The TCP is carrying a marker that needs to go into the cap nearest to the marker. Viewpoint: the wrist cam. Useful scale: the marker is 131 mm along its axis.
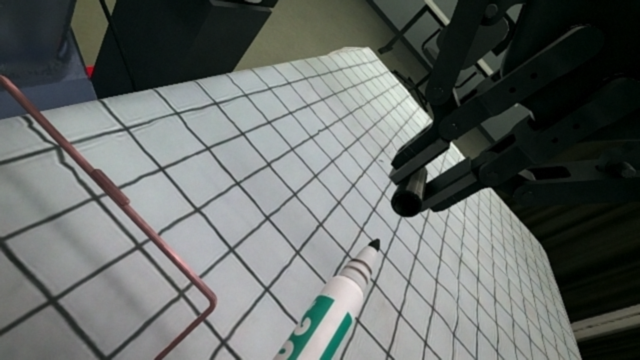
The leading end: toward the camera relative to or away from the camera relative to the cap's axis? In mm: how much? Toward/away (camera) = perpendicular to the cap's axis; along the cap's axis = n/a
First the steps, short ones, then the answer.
Leading end at (378, 239), cap at (405, 204)
Gap along the axis ≈ 30.3 mm
Pushed straight in, it lands at (391, 208)
Its miss has a component of 8.5 px away from the camera
Scale that way ≈ 1.63 px/mm
Offset = 8.5 / 1.63 = 5.2 mm
=> Away, 5.2 mm
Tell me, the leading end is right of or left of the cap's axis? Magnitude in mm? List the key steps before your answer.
Leading end at (378, 239), cap at (405, 204)
Gap along the axis ≈ 30.3 mm
Pushed straight in, it lands at (391, 208)
Its miss has a component of 12.6 px left
Scale that way ≈ 1.94 px/mm
Offset = 12.6 / 1.94 = 6.5 mm
=> Left, 6.5 mm
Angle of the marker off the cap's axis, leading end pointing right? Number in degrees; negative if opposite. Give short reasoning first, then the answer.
Leading end at (378, 239)
50 mm back along its center line: (320, 331)
If it were straight, that would be at (344, 323)
The difference has a component of 21.5 px left
At about 2.95 px/mm, that's 21.5 / 2.95 = 7.3 mm
Its rear end leans asin(7.3 / 50) = 8° that way, so its leading end points right
=> 8
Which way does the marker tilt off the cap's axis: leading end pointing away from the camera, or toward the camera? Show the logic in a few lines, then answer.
Leading end at (378, 239)
50 mm back along its center line: (320, 331)
If it were straight, that would be at (344, 323)
The difference has a component of 23.1 px away from the camera
At about 1.91 px/mm, that's 23.1 / 1.91 = 12.1 mm
Its rear end leans asin(12.1 / 50) = 14° that way, so its leading end points toward the camera
=> Toward
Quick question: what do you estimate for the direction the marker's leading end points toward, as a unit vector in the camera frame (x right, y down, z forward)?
[0.54, -0.54, 0.65]
